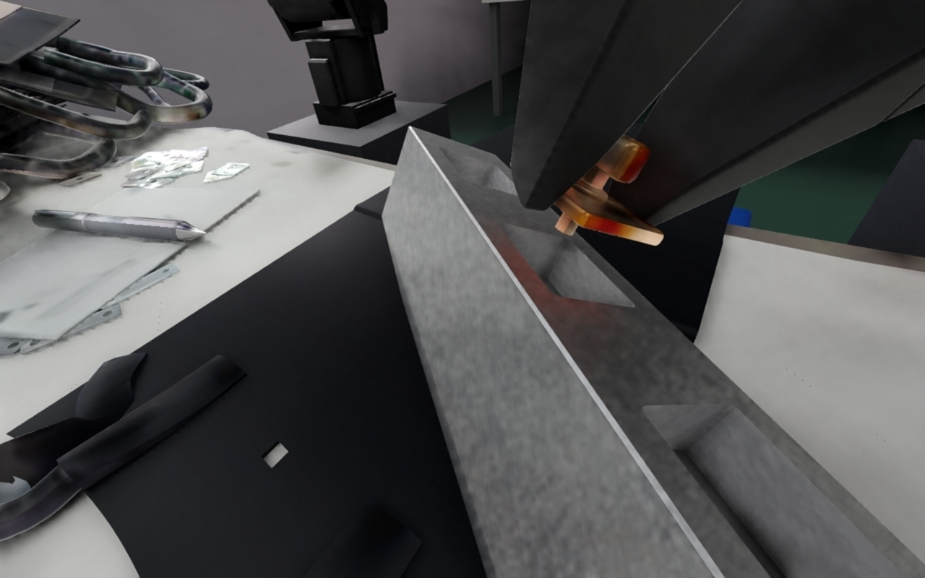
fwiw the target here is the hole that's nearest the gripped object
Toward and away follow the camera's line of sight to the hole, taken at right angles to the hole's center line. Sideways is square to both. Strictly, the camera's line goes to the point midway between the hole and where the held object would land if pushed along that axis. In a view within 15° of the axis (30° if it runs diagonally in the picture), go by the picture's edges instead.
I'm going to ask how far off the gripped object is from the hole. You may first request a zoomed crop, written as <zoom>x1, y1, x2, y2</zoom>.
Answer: <zoom>360, 120, 650, 410</zoom>
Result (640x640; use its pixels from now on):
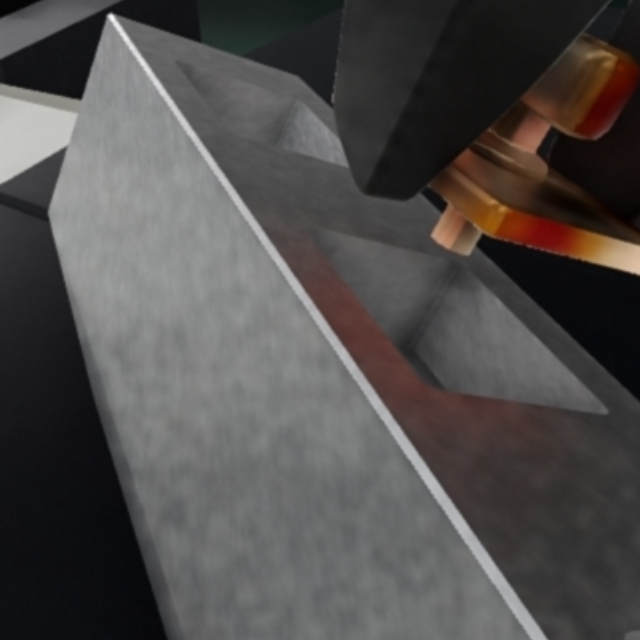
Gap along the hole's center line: 6 mm
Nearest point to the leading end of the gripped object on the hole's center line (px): [483, 254]
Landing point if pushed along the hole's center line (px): [415, 304]
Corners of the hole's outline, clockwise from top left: [299, 223], [462, 262], [614, 416], [426, 388]
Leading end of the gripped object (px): [450, 243]
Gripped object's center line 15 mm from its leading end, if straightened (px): [545, 78]
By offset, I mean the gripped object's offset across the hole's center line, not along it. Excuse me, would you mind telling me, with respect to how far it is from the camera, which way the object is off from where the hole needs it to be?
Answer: Too near the camera
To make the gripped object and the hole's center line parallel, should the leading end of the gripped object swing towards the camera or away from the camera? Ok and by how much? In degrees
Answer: Away, 0.8°
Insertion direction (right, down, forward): [-0.37, 0.79, 0.49]
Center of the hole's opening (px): [447, 313]
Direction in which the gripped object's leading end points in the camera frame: [-0.38, 0.79, 0.48]
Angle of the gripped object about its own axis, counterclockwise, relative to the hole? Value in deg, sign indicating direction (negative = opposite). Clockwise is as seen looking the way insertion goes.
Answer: 3.3
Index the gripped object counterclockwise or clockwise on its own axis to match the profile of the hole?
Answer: Clockwise
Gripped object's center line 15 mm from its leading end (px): [546, 78]
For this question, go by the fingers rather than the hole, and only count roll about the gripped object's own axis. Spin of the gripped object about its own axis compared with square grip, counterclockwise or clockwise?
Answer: Counterclockwise
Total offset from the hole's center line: 3 mm
